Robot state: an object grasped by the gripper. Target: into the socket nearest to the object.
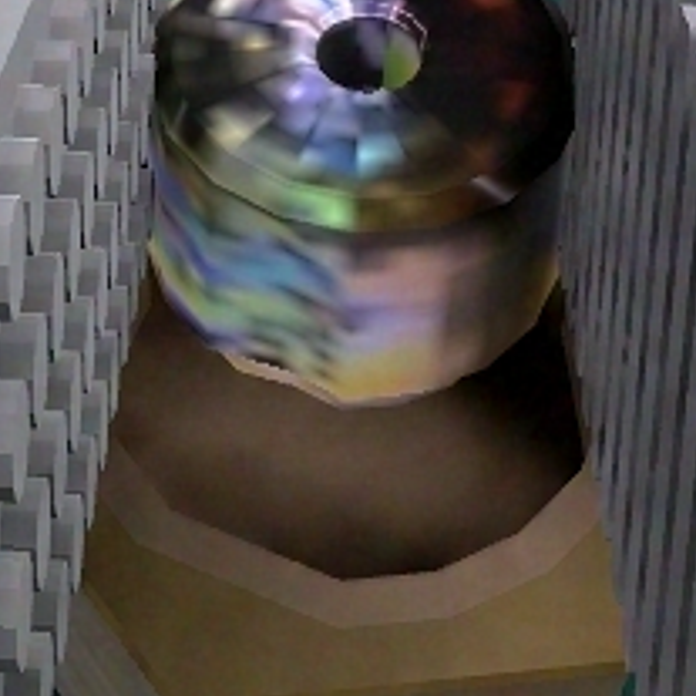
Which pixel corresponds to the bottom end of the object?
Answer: [348, 298]

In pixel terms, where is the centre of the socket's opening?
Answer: [355, 335]

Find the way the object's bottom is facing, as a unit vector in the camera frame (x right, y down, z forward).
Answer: [-0.02, 0.65, 0.76]

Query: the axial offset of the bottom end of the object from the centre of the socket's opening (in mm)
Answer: 2.6 mm

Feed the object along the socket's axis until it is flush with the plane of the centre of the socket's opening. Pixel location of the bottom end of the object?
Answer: [346, 322]

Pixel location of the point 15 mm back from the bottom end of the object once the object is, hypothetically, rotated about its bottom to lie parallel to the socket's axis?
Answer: [358, 134]

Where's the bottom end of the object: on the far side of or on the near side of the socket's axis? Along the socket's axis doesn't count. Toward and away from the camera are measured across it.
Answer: Far side

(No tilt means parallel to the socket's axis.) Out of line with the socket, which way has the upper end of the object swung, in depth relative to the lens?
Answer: Away from the lens

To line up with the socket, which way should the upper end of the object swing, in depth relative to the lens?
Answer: Toward the lens

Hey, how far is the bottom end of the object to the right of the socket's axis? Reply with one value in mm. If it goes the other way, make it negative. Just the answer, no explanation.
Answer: -0.5
